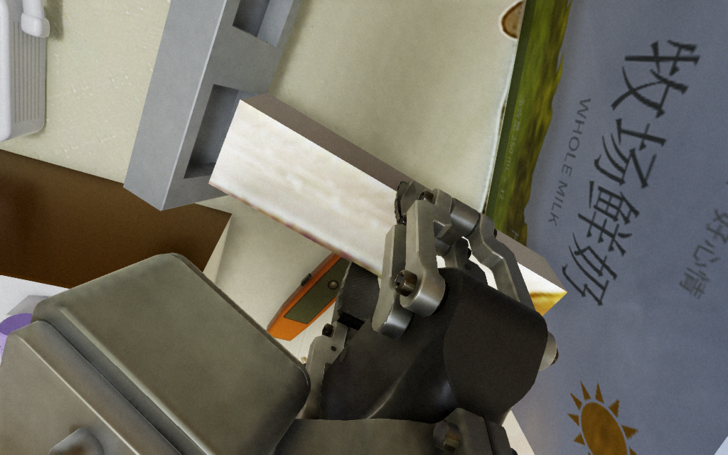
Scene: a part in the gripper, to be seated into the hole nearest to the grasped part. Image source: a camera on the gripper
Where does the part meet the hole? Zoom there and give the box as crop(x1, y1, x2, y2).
crop(130, 20, 410, 300)
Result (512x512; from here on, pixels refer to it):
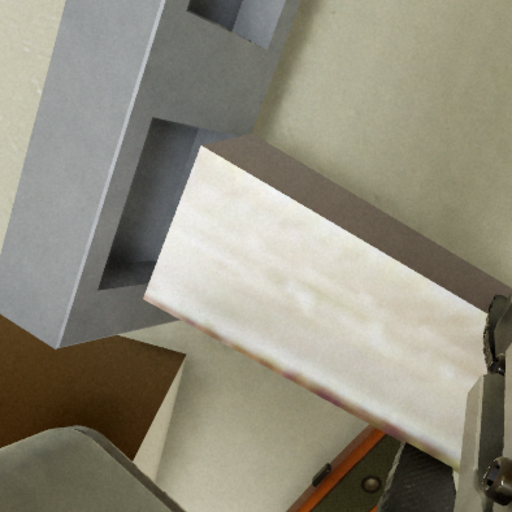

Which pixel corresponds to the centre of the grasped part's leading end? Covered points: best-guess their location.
(199, 213)

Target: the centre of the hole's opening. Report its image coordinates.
(170, 209)

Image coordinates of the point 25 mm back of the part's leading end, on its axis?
(278, 258)

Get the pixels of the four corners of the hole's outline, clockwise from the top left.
(152, 117), (236, 135), (183, 278), (97, 290)

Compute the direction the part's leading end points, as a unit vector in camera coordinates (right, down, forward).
[-0.86, -0.49, -0.12]

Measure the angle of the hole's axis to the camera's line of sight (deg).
58

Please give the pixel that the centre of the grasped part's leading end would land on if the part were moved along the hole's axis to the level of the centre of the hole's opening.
(172, 197)

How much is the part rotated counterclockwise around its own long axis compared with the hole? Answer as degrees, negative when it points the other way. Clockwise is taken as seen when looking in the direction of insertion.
6

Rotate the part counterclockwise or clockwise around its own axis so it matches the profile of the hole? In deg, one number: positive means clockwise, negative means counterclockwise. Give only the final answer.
6

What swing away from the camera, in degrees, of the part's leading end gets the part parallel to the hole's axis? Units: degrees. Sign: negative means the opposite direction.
14

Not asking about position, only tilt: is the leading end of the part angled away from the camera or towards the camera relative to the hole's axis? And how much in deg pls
14° towards

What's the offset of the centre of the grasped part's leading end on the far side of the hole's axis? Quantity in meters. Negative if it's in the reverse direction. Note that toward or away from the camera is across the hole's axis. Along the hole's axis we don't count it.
-0.0017

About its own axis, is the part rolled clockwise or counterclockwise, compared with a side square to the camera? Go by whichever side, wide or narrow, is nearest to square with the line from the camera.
counterclockwise

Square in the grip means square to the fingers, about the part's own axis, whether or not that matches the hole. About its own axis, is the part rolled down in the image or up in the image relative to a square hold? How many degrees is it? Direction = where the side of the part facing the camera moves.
1° up

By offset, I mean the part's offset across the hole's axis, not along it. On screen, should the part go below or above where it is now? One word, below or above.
below

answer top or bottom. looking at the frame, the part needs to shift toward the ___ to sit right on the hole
bottom
